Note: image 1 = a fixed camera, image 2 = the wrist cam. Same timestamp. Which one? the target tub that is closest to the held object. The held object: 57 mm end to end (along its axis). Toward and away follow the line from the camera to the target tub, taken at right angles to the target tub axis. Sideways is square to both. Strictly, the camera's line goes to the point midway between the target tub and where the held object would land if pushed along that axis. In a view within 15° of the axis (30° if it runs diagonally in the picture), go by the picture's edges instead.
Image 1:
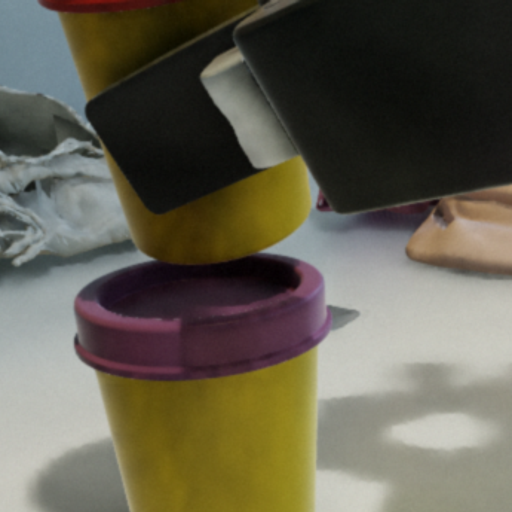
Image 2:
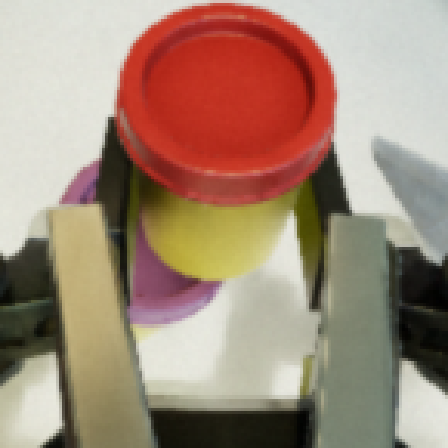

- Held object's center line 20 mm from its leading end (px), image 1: (200, 126)
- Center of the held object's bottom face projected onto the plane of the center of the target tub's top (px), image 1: (227, 262)
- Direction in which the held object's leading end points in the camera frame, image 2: [-0.04, 0.66, 0.75]
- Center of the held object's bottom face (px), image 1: (223, 221)
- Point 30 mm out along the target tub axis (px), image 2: (179, 171)
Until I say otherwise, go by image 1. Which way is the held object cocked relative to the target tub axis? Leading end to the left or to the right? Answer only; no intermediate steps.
Right
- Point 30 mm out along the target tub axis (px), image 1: (181, 122)
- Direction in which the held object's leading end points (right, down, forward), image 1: [0.14, 0.82, 0.56]
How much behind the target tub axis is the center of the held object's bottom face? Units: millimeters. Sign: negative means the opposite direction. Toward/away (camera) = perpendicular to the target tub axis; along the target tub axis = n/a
+13.3
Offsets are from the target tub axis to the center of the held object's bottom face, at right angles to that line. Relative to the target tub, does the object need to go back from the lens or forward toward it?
Forward toward the lens, 13.3 mm.
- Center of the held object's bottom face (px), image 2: (213, 216)
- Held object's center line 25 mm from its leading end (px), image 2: (219, 166)
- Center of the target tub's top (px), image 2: (150, 225)
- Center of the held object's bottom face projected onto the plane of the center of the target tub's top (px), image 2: (204, 229)
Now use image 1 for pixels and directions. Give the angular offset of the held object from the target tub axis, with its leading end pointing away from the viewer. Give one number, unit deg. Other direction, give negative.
+12
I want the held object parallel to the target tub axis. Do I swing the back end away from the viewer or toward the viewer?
Away
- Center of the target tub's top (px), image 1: (200, 284)
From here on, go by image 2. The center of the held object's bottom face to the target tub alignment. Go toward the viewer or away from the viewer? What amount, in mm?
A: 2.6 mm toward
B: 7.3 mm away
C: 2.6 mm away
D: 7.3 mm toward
D
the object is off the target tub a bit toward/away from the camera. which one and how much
away, 7.3 mm
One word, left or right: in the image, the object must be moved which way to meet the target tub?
left
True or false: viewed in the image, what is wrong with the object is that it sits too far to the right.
True
